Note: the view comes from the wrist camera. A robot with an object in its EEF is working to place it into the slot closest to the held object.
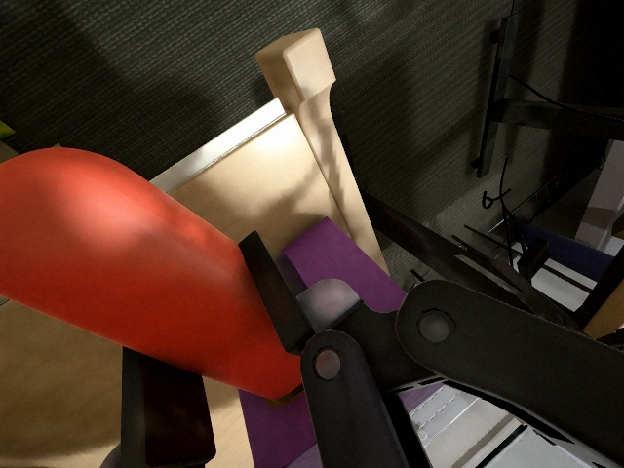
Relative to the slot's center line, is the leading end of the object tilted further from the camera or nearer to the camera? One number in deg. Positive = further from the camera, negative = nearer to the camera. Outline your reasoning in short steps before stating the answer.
If it were straight, the object would be seen about 32° from end-on
It's seen about 37° from end-on
Its back end leans 37 - 32 = 5° further from the camera, so its leading end points nearer to the camera
Answer: -5
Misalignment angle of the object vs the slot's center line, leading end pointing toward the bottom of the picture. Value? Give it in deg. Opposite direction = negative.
-4
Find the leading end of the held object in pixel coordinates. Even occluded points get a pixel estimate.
[300, 356]
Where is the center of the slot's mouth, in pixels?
[305, 357]
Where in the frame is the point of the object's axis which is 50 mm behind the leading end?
[215, 308]
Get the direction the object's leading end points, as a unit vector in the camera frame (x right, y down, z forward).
[0.50, 0.59, 0.63]
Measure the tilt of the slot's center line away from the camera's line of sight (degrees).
31°
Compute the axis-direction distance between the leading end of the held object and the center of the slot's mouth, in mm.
3.9 mm
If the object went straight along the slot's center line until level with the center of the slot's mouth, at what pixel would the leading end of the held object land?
[304, 359]
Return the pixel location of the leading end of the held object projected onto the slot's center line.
[301, 355]
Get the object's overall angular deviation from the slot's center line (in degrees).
6°
